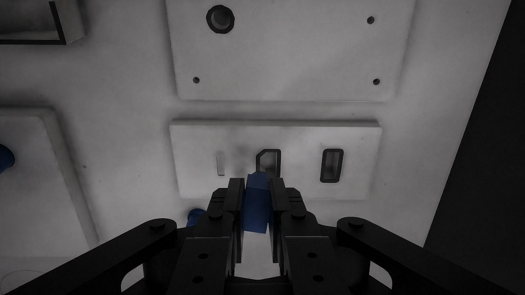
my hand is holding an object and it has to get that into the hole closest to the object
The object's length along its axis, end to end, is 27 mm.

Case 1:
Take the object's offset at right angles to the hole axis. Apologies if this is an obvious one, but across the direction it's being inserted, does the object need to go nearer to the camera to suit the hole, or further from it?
further
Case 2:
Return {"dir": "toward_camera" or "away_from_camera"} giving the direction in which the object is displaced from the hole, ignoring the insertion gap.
{"dir": "toward_camera"}
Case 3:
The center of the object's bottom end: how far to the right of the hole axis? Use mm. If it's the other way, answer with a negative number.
-6
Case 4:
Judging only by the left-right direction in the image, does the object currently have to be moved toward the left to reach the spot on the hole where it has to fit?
No
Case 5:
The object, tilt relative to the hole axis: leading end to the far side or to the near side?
far side
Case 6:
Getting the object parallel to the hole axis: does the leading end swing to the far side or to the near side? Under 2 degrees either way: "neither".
near side
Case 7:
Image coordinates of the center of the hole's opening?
(268, 165)
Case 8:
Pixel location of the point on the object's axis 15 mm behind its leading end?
(256, 199)
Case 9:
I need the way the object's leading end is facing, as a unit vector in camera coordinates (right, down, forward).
[-0.02, -0.28, 0.96]
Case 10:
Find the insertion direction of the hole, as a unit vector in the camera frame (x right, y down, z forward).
[0.01, -0.51, 0.86]
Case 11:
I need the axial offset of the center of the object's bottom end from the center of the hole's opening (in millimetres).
24 mm
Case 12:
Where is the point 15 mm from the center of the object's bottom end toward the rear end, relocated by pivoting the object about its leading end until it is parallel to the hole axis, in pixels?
(255, 206)
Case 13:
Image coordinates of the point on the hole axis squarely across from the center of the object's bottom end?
(268, 191)
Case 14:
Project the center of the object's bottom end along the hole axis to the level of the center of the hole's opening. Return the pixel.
(257, 161)
